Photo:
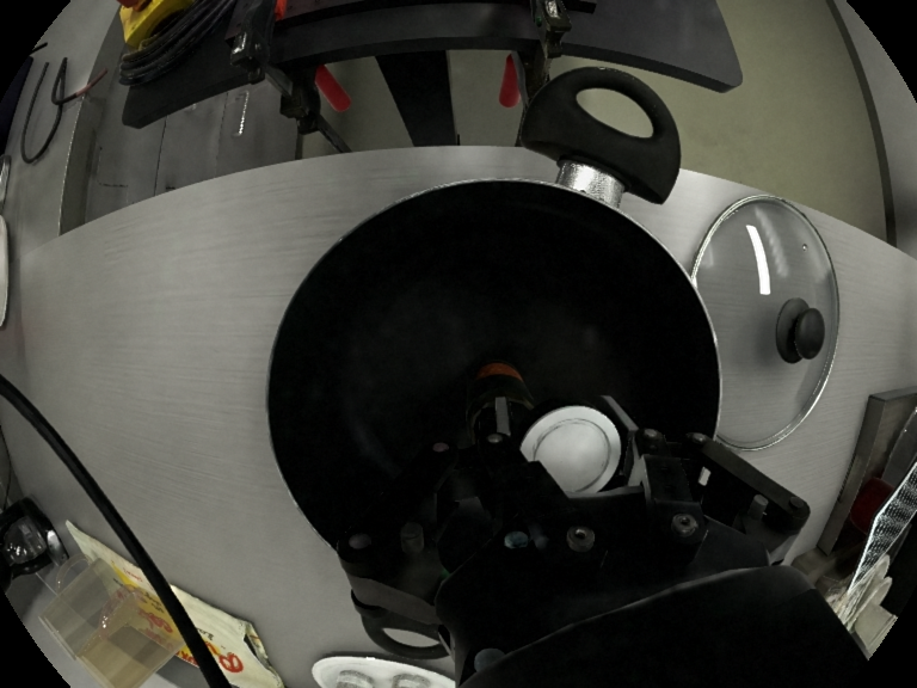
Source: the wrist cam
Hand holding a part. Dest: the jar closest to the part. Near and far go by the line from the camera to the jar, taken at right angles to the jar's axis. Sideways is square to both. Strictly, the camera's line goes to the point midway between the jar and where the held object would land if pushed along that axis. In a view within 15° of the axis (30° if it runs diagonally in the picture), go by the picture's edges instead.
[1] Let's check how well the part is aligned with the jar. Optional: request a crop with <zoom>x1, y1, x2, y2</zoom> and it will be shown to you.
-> <zoom>370, 290, 650, 570</zoom>
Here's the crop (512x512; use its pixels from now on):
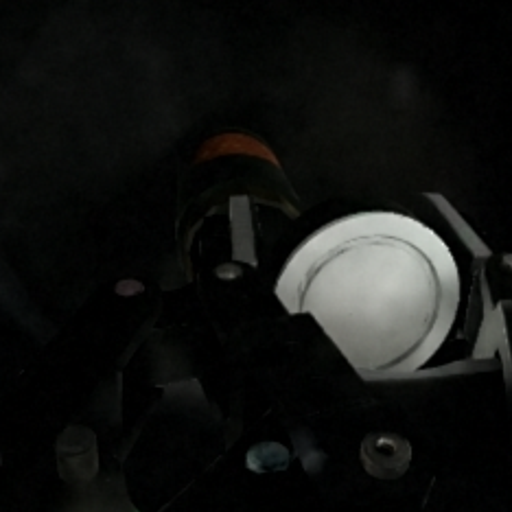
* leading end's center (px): (351, 281)
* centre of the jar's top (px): (248, 259)
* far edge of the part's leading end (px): (376, 352)
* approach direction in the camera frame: [0.03, -0.16, 0.99]
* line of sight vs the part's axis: 26 degrees
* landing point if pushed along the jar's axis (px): (320, 225)
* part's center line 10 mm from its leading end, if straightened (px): (362, 301)
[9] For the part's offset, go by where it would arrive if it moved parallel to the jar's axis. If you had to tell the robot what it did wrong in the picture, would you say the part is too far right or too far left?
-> I'd say it's too far right.
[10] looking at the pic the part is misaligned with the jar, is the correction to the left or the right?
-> to the left
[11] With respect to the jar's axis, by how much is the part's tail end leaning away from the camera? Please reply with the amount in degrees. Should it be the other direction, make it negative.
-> -3
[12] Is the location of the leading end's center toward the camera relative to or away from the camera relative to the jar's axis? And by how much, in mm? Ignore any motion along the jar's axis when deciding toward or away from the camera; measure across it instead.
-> 1.4 mm toward
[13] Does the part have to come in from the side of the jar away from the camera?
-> No
